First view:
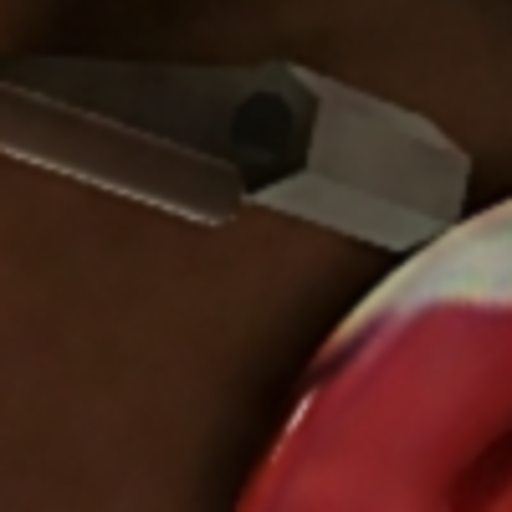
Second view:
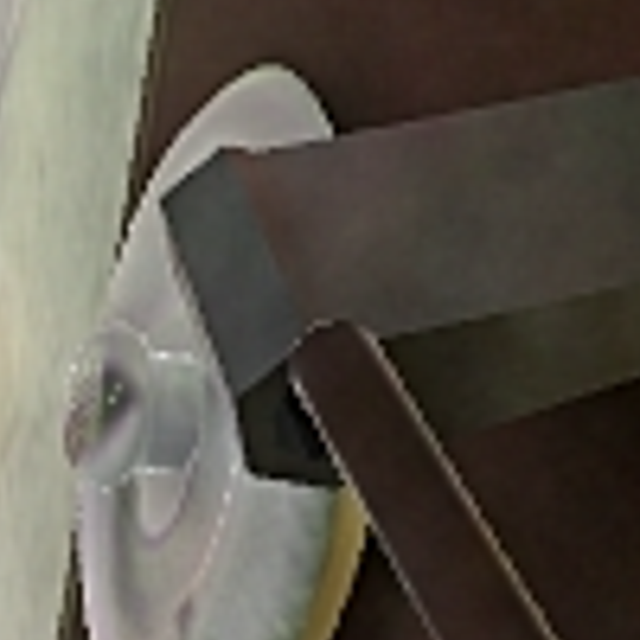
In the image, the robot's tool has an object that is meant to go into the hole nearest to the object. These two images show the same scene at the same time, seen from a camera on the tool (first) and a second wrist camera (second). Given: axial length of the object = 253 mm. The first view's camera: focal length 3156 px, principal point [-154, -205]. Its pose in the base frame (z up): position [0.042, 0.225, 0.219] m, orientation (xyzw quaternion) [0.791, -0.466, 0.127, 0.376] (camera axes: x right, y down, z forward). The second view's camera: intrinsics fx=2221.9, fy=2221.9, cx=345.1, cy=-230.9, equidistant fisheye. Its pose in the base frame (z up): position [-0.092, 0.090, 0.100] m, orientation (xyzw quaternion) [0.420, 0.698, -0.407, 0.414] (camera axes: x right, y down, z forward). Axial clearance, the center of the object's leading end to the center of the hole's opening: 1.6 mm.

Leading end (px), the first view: [230, 197]
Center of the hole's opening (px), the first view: [261, 127]
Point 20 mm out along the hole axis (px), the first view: [148, 84]
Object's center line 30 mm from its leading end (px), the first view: [41, 130]
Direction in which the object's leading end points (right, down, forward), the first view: [0.68, 0.30, 0.67]
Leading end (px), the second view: [324, 343]
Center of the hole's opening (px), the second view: [323, 417]
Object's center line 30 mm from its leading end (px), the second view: [470, 604]
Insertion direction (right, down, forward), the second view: [-0.25, -0.32, 0.92]
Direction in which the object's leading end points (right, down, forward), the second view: [-0.30, -0.31, 0.90]
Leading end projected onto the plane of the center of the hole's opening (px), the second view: [318, 331]
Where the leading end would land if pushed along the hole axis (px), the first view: [239, 200]
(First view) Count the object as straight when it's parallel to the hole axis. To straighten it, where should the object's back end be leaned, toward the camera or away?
It should be leaned toward the camera.
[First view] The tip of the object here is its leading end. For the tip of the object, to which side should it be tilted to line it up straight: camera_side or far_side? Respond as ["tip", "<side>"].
["tip", "far_side"]
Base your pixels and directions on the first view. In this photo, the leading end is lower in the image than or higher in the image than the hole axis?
Lower
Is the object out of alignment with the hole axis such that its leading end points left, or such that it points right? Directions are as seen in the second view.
Left
